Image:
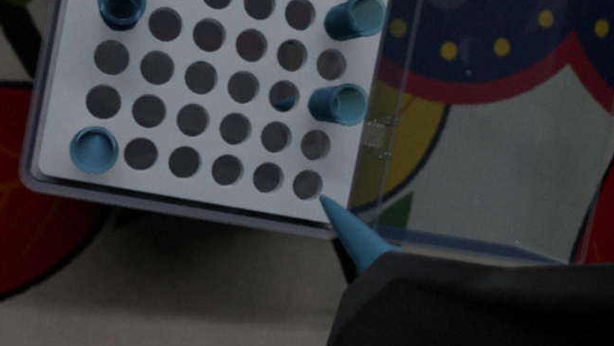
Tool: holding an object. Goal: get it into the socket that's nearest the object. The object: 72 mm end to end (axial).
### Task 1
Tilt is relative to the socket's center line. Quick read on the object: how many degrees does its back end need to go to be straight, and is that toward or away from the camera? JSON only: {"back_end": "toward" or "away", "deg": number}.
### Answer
{"back_end": "away", "deg": 3.4}
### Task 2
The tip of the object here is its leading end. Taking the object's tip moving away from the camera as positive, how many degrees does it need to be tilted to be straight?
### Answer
-3.4°
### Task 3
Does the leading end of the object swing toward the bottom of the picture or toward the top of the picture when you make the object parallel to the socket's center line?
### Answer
down
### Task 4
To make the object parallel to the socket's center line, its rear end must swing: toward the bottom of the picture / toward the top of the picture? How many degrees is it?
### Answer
up, 8.6 degrees
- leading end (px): (321, 197)
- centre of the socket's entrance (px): (307, 186)
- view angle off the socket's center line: 17.3 degrees
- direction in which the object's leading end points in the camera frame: [-0.18, -0.21, 0.96]
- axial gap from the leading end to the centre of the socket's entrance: 13 mm
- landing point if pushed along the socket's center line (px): (307, 192)
